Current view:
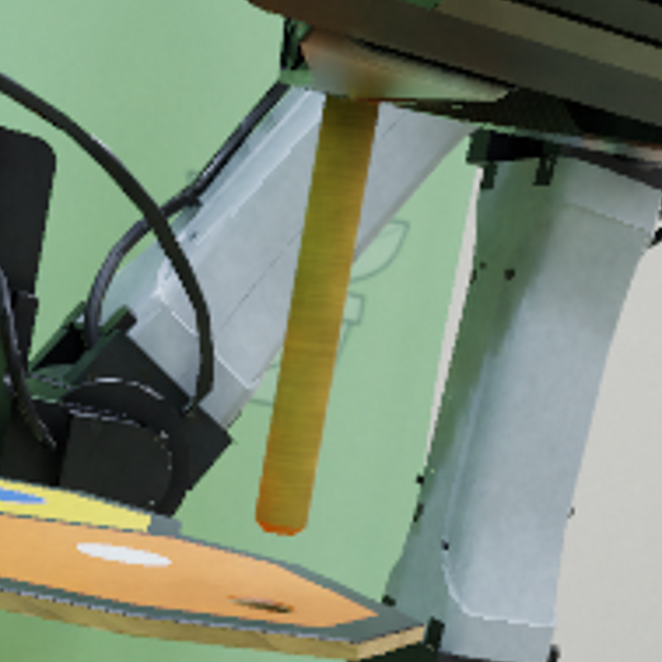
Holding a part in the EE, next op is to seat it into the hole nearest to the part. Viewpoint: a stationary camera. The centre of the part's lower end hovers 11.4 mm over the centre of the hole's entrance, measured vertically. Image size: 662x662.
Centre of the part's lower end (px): [278, 532]
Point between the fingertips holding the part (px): [351, 39]
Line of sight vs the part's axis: 83 degrees
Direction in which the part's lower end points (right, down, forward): [-0.17, 0.98, 0.12]
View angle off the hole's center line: 80 degrees
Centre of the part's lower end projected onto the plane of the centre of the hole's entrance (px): [265, 607]
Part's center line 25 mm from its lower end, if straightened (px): [309, 365]

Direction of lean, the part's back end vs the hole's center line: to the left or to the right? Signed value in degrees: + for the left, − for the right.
1

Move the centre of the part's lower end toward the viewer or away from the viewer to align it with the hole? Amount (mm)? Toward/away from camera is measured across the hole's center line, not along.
Unclear from this view: somewhere between 4.0 mm toward and 10.0 mm away. A closer look or another angle would help.

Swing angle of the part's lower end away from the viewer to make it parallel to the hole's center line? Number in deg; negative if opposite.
0
